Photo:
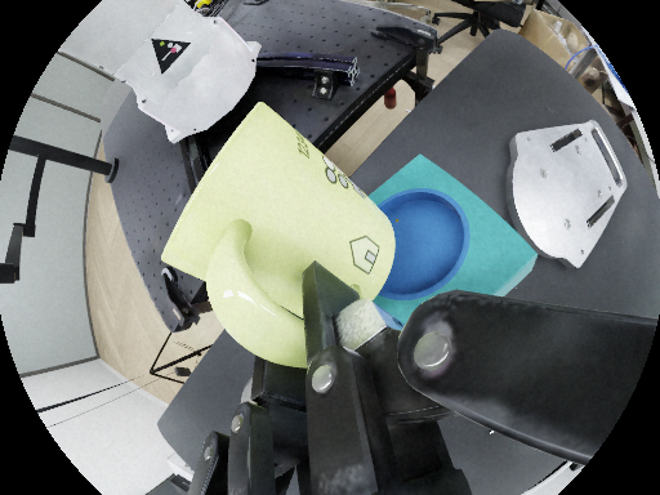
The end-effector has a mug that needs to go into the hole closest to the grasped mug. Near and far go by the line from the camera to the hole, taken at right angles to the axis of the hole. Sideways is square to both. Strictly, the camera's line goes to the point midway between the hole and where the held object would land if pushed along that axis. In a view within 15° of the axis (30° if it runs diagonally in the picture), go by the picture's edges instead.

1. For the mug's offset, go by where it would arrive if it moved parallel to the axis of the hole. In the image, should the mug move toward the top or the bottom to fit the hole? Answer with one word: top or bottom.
top

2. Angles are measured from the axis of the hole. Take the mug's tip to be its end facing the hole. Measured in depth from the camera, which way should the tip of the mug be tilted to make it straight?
Away from the camera
